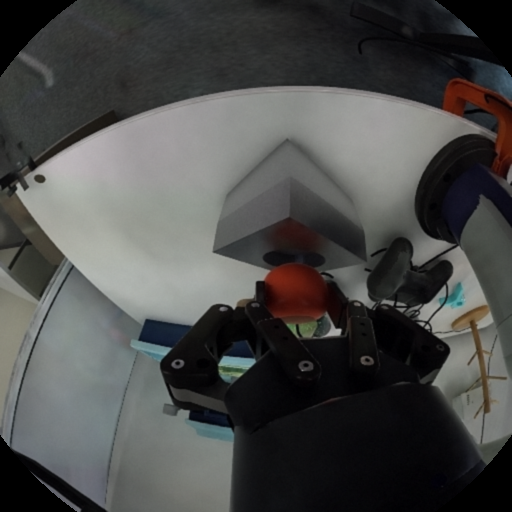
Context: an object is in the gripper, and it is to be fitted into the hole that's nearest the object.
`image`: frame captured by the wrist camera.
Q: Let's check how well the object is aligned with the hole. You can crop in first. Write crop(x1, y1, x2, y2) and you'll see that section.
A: crop(230, 210, 340, 320)
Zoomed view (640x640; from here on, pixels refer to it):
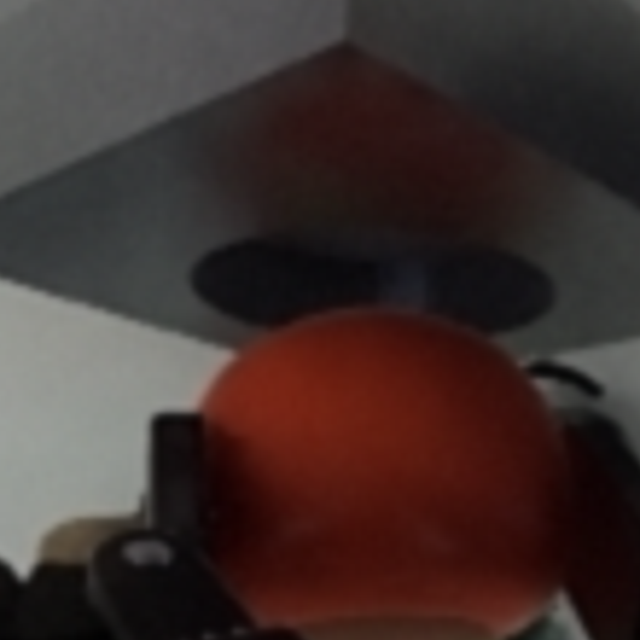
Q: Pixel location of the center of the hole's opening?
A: (373, 294)
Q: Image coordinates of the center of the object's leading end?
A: (365, 354)
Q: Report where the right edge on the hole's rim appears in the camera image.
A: (556, 302)
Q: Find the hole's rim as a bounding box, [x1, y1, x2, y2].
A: [189, 227, 557, 344]
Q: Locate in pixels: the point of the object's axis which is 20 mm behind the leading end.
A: (371, 479)
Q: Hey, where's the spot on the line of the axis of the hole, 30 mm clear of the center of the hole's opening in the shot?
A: (362, 490)
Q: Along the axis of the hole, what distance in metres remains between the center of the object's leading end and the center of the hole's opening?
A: 0.0095 m
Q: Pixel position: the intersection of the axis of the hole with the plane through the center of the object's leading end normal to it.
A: (370, 354)
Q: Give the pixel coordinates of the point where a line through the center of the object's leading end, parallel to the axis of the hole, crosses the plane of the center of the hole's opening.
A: (368, 293)
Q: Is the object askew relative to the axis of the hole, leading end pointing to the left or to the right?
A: Left
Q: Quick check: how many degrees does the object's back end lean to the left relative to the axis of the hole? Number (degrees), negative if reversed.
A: -5
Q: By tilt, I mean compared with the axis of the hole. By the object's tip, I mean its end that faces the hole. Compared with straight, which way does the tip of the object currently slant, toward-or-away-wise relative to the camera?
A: Away from the camera
